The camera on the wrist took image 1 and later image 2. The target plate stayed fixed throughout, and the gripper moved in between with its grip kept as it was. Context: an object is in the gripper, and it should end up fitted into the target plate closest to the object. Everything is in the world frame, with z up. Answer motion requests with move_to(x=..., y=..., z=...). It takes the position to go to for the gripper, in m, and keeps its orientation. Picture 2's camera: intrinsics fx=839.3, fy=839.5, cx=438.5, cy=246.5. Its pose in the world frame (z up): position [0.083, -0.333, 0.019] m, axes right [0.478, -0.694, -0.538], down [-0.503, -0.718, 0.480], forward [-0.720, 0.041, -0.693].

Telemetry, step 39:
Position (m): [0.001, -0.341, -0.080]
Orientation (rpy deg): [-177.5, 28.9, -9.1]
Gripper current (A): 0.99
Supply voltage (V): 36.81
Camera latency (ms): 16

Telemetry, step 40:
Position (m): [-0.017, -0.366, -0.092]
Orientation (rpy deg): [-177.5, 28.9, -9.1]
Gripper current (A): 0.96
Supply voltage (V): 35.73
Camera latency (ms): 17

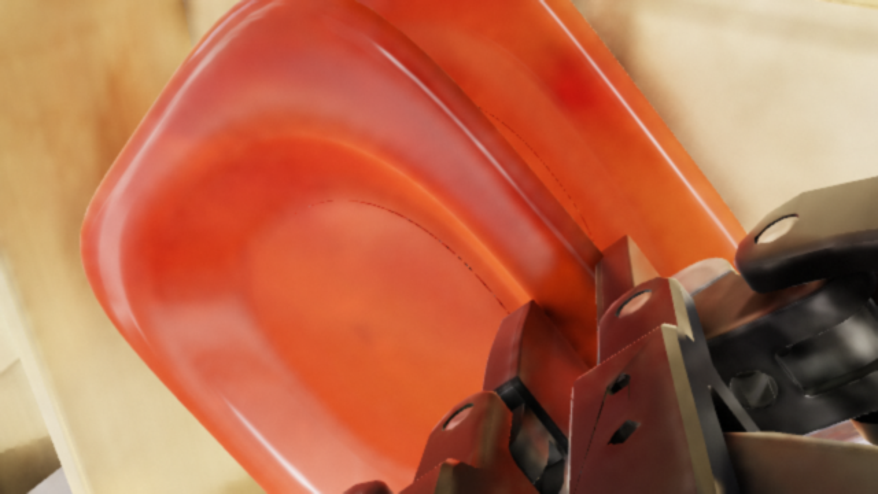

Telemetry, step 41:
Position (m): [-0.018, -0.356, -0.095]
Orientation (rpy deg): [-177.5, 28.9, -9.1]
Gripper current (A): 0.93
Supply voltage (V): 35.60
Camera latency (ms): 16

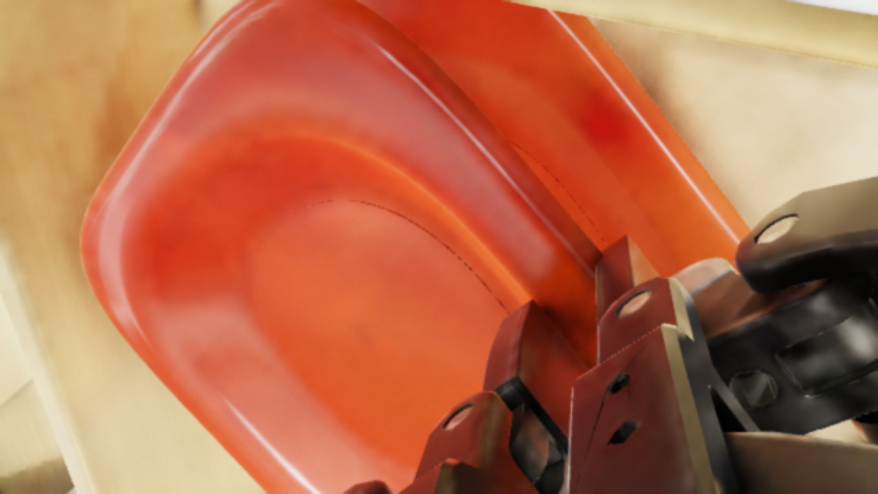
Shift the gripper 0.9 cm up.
move_to(x=-0.018, y=-0.356, z=-0.086)
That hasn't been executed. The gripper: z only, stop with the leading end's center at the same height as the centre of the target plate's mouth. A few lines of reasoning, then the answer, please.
Now at [-0.018, -0.356, -0.095]
Move by [0.000, 0.000, -0.039]
x: -0.018 + 0.000 = -0.018
y: -0.356 + 0.000 = -0.356
z: -0.095 - 0.039 = -0.134
Answer: move_to(x=-0.018, y=-0.356, z=-0.134)
